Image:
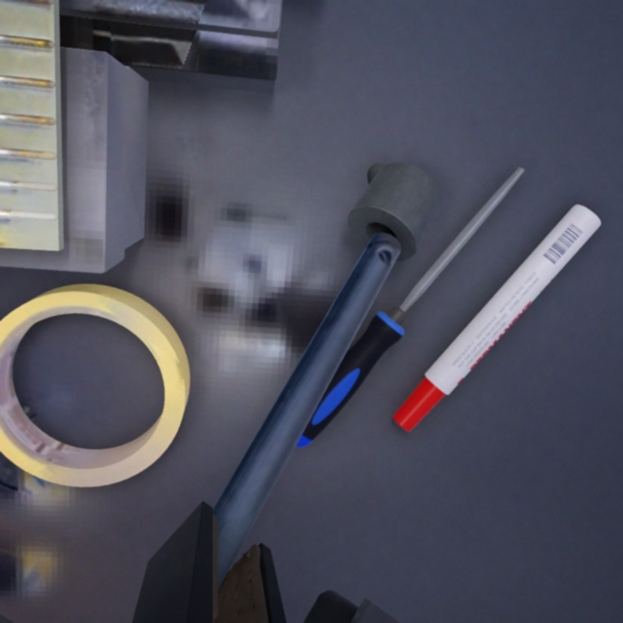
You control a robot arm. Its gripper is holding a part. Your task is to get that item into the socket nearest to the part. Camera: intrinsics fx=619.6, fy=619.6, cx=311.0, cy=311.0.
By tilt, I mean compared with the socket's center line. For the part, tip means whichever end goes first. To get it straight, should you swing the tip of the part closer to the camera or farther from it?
closer

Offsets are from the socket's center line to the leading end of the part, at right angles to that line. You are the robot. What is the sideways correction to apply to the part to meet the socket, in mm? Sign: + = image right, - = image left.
-4.0 mm

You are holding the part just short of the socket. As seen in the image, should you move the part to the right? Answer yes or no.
No

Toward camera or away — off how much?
3.0 mm toward the camera.

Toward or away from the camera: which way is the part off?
Toward the camera

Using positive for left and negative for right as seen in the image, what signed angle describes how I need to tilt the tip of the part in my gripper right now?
-2°

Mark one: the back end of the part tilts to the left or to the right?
right

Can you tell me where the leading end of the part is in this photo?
(386, 244)

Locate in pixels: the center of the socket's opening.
(381, 235)

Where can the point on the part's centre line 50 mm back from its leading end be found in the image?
(338, 328)

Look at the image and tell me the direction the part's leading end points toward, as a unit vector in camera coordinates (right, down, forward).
[0.44, -0.72, 0.54]

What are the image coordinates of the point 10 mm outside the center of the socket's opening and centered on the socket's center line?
(371, 251)

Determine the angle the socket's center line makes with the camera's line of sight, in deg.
55°

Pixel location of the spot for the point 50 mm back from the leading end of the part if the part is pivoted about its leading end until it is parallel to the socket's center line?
(331, 332)

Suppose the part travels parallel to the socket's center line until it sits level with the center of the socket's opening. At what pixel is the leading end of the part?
(391, 236)

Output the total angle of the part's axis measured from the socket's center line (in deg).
8°
